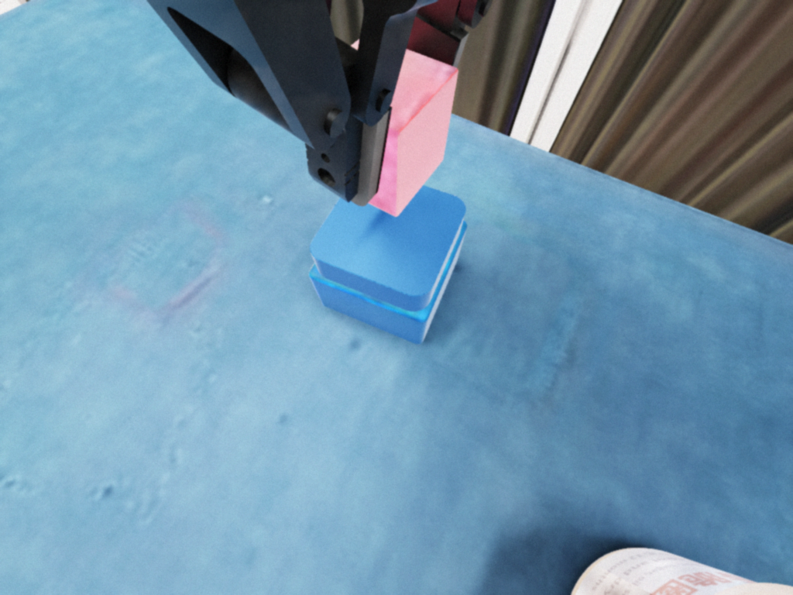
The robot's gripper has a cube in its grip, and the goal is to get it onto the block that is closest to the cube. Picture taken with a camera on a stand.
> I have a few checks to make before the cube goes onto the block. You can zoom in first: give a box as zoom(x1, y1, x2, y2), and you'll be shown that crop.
zoom(200, 70, 530, 400)
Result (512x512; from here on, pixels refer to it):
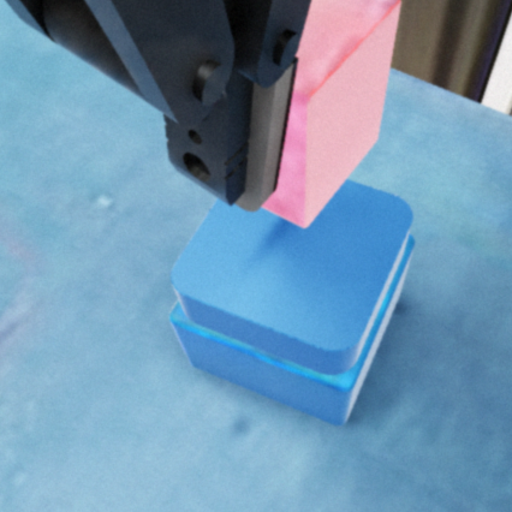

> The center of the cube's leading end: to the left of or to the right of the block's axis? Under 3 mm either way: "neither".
neither

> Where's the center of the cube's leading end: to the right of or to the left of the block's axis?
Left

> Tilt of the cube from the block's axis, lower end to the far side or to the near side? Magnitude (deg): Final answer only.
1° to the near side

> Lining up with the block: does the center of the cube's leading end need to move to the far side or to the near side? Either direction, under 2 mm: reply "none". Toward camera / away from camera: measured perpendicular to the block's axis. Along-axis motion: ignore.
Near side

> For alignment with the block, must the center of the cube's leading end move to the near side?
Yes

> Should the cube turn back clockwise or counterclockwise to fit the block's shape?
counterclockwise
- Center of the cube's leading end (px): [283, 154]
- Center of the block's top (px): [295, 242]
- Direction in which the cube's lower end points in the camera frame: [-0.02, 0.45, 0.89]
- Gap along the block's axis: 32 mm
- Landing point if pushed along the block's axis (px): [287, 235]
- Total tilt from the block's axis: 2°
